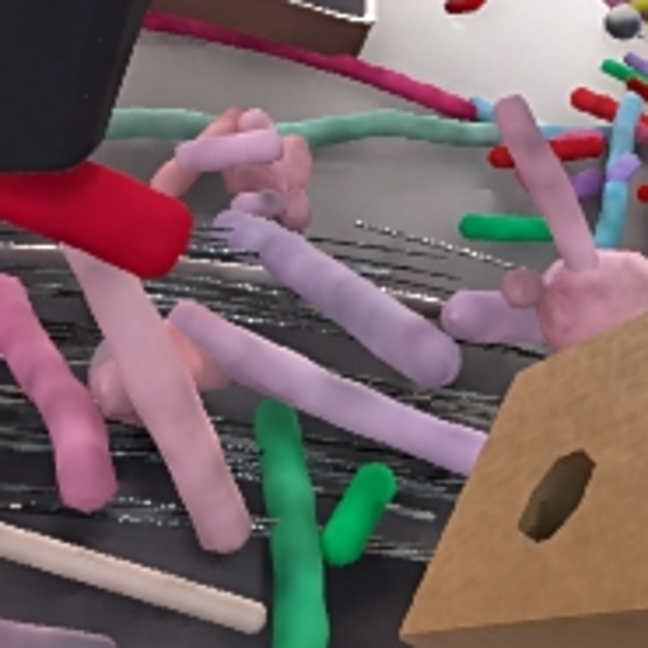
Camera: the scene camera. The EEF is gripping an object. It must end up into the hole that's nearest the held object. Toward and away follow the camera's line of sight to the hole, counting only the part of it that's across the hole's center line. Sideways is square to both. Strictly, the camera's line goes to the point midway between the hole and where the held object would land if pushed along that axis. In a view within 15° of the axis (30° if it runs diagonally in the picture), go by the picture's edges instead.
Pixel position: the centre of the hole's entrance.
[554, 496]
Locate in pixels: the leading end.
[186, 250]
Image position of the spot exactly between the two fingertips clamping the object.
[1, 153]
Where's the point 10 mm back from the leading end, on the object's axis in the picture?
[66, 195]
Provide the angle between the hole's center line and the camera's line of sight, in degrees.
66
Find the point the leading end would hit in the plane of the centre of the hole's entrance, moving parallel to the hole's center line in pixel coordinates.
[556, 480]
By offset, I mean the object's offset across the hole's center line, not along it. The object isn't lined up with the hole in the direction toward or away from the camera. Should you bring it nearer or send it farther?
Nearer
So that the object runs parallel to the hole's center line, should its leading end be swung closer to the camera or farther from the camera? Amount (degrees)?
2 degrees farther
